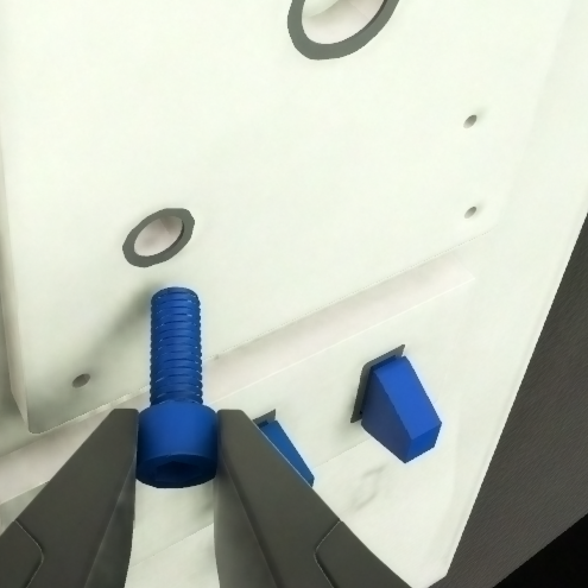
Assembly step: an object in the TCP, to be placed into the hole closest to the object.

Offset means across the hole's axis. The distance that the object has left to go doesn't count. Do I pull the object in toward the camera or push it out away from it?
Pull it in toward the camera, 9.4 mm.
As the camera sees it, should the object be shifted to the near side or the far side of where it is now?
the near side
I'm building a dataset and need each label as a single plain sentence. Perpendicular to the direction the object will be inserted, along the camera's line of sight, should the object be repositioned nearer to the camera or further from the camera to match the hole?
It should be repositioned nearer to the camera.
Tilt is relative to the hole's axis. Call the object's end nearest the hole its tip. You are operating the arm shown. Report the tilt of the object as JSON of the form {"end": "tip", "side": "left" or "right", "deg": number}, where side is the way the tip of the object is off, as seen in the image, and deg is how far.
{"end": "tip", "side": "right", "deg": 28}
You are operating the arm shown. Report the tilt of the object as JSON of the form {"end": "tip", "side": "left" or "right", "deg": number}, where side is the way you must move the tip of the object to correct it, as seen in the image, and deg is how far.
{"end": "tip", "side": "left", "deg": 28}
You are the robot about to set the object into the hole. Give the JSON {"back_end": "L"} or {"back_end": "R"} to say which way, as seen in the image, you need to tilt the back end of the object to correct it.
{"back_end": "R"}
